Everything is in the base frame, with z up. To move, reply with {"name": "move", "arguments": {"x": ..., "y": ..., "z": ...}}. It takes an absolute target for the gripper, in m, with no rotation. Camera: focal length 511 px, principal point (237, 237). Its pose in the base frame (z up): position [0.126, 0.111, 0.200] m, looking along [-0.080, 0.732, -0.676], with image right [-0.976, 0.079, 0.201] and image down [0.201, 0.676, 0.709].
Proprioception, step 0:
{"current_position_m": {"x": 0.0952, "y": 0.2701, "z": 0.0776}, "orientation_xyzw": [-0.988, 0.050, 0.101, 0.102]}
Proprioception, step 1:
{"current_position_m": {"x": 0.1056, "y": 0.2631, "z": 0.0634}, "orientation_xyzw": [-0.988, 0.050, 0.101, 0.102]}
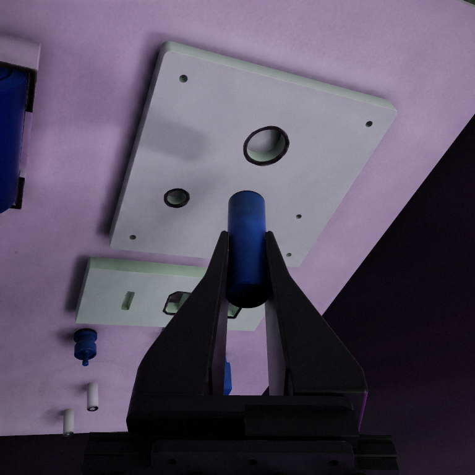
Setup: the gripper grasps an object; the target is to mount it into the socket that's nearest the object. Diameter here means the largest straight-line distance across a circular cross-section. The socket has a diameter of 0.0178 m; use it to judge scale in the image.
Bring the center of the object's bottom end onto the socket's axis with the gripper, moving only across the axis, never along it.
{"name": "move", "arguments": {"x": 0.0901, "y": 0.2552, "z": 0.0634}}

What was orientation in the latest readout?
[-0.988, 0.050, 0.101, 0.102]

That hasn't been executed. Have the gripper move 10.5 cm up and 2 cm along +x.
{"name": "move", "arguments": {"x": 0.1256, "y": 0.2631, "z": 0.1684}}

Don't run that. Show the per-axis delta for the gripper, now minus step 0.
{"x": 0.0104, "y": -0.0070, "z": -0.0142}
